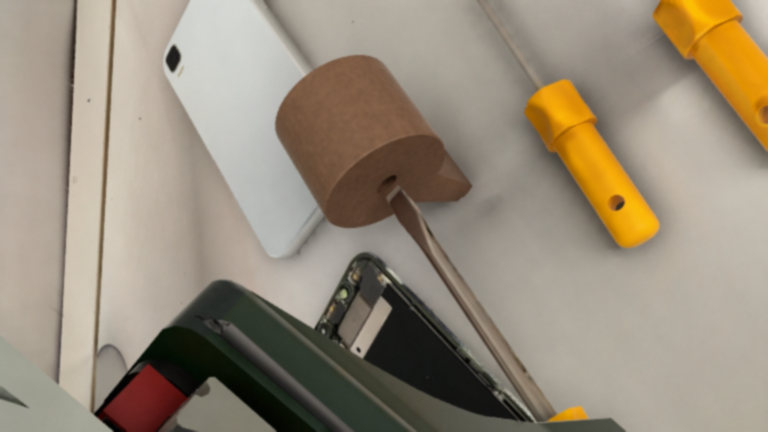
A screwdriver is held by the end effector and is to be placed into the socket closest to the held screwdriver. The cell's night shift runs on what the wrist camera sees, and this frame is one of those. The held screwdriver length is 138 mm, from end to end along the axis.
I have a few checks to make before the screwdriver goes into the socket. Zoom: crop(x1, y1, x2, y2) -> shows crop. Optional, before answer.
crop(330, 160, 470, 300)
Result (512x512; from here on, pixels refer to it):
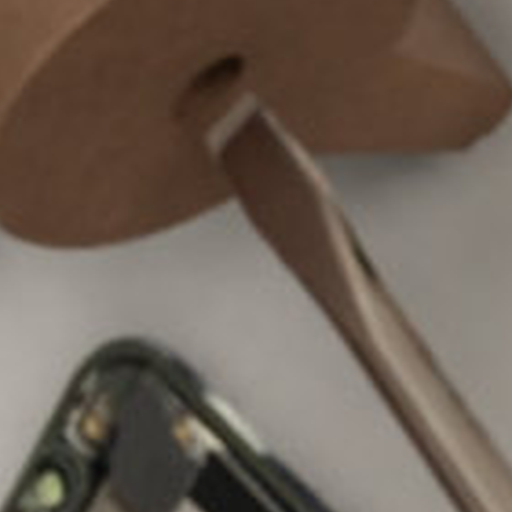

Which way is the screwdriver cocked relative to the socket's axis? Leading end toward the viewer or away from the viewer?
away

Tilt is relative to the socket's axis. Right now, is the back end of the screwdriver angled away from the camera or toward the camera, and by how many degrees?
Toward the camera, 4 degrees

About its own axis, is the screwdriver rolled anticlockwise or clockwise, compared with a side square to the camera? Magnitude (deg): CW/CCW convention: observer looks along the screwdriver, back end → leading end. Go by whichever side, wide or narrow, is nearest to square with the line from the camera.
21° anticlockwise

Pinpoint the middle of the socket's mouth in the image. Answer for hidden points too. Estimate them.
[207, 88]

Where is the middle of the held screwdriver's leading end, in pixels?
[229, 115]

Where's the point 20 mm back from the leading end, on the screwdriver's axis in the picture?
[348, 289]

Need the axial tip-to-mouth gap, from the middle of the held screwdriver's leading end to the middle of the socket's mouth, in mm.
3.7

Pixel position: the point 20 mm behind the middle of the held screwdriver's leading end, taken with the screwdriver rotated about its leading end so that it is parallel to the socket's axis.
[351, 296]

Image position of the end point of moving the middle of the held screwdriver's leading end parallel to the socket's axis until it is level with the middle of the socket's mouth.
[208, 83]
